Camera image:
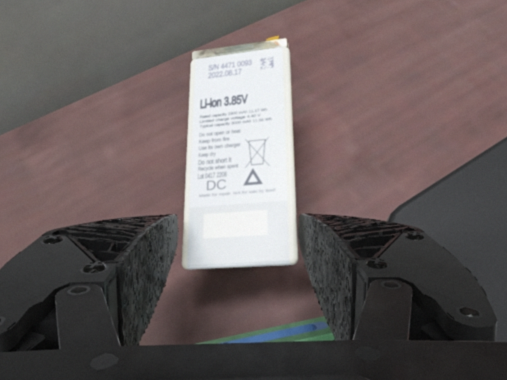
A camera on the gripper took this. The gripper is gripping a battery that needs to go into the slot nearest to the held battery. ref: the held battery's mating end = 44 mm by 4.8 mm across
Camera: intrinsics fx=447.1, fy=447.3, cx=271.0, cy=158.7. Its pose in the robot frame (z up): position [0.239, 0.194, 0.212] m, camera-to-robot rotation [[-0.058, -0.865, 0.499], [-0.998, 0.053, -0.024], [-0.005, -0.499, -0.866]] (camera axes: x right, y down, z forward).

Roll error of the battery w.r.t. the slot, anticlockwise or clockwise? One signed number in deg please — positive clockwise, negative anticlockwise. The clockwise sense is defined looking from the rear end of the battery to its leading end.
15
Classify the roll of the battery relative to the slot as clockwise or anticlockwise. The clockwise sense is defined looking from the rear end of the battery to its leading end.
Clockwise
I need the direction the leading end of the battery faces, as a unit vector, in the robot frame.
[-0.98, 0.04, -0.18]
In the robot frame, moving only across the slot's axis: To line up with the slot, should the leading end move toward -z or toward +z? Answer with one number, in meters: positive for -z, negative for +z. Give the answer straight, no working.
0.0049
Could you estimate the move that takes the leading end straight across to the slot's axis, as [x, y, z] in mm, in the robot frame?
[1.8, 0.6, -4.9]
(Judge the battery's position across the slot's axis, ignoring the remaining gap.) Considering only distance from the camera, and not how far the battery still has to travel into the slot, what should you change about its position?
Move it farther from the camera
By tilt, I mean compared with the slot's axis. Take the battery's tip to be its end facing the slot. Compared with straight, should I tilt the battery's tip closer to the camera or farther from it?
Farther from the camera.
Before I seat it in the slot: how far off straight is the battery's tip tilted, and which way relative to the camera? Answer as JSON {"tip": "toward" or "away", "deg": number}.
{"tip": "toward", "deg": 10}
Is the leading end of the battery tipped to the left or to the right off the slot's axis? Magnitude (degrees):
Left, 10°
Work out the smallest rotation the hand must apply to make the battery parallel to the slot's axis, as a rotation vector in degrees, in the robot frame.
[-2, -11, 9]
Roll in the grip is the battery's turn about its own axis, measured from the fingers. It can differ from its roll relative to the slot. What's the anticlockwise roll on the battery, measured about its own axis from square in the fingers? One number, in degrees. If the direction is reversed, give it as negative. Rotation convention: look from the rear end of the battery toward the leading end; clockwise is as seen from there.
-16
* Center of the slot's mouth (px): (250, 340)
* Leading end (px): (238, 267)
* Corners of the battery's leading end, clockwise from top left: (180, 269), (296, 264), (298, 265), (185, 270)
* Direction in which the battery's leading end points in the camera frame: [0.02, 0.94, -0.33]
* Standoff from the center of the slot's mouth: 0.0271 m
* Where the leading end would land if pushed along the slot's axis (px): (252, 343)
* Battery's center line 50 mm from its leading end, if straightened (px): (215, 135)
